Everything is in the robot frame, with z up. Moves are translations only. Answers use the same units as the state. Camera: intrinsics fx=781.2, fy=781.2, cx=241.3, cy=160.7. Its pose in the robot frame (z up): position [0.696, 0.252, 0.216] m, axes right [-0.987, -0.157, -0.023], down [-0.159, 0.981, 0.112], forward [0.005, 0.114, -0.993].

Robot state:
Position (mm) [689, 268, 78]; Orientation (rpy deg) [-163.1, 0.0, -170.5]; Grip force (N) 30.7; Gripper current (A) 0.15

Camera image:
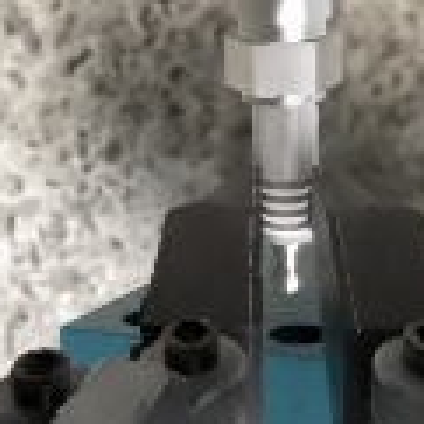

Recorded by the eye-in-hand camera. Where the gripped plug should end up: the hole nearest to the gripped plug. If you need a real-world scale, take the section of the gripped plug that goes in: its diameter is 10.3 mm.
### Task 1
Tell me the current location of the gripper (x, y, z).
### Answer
[689, 268, 78]
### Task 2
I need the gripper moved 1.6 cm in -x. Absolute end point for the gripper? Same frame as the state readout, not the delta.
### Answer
[673, 268, 78]
